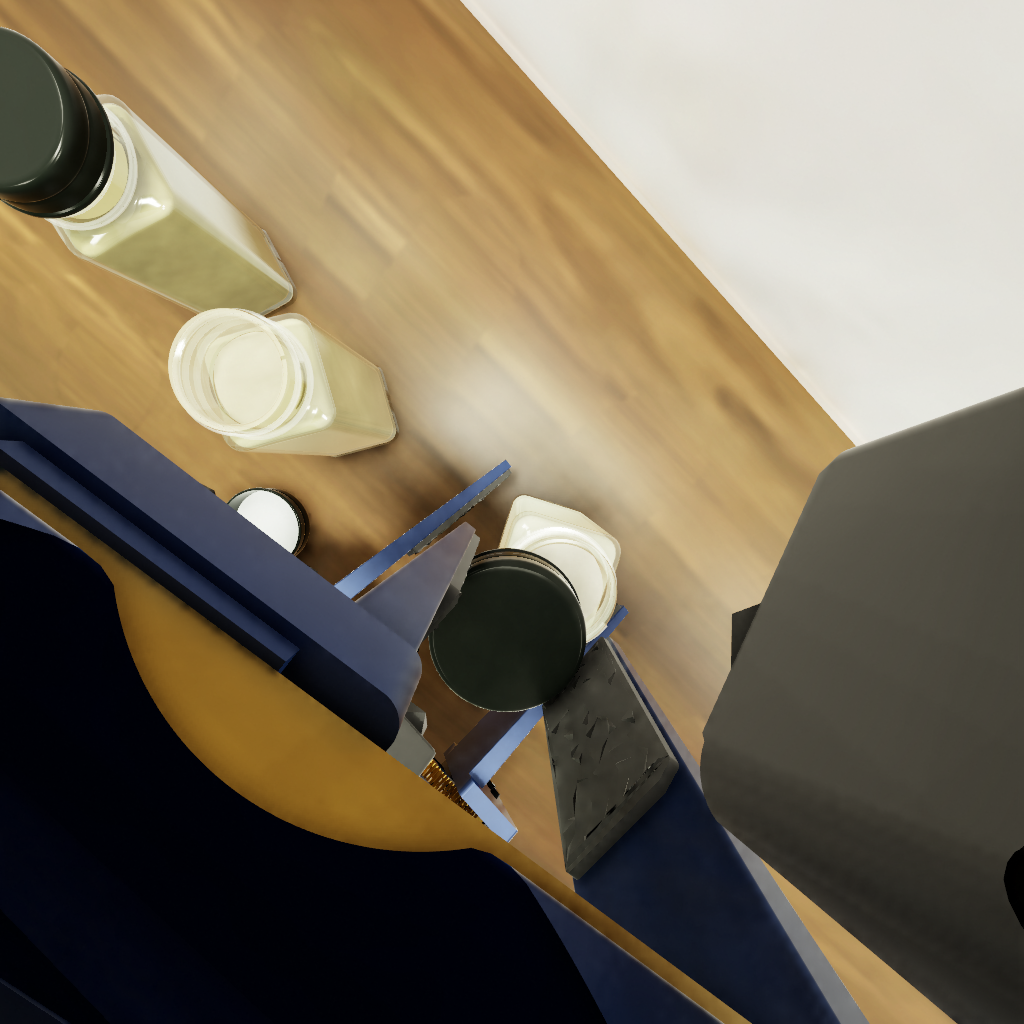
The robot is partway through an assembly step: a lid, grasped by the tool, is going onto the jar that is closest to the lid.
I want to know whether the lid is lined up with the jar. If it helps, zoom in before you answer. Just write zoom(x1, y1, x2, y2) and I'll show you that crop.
zoom(320, 430, 690, 800)
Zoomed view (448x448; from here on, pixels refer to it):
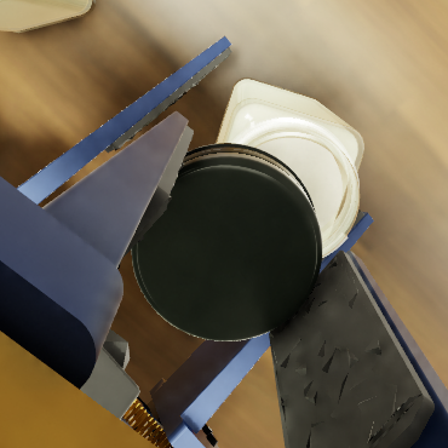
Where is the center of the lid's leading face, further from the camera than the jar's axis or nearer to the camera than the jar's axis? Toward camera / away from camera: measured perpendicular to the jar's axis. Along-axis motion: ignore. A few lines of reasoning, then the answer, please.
Leading end at (226, 231), jar at (290, 198)
Gap along the axis ≈ 13.7 mm
Pushed straight on, it lands at (227, 212)
Its miss has a component of 5.3 px further from the camera
Scale that way ≈ 3.82 px/mm
Offset = 5.3 / 3.82 = 1.4 mm
Answer: Further
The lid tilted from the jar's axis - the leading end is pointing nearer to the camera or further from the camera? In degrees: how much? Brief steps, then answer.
Leading end at (226, 231)
10 mm back along its center line: (227, 248)
If it were straight, that would be at (225, 247)
The difference has a component of 0.3 px further from the camera
At about 4.57 px/mm, that's 0.3 / 4.57 = 0.1 mm
Its back end leans asin(0.1 / 10) = 1° that way, so its leading end points nearer to the camera
Answer: Nearer, 1°
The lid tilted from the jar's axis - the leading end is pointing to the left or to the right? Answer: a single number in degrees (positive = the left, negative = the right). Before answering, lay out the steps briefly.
Leading end at (226, 231)
10 mm back along its center line: (227, 248)
If it were straight, that would be at (225, 247)
The difference has a component of 1.1 px to the right
At about 4.74 px/mm, that's 1.1 / 4.74 = 0.2 mm
Its back end leans asin(0.2 / 10) = 1° that way, so its leading end points to the left
Answer: 1
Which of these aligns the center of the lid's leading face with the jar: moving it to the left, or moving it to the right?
Right
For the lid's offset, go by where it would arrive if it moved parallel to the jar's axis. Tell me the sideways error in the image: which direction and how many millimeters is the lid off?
Left, 16.1 mm
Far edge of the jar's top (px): (298, 266)
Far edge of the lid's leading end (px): (238, 315)
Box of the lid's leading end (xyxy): [136, 142, 316, 316]
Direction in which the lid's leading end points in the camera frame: [-0.01, -0.11, 0.99]
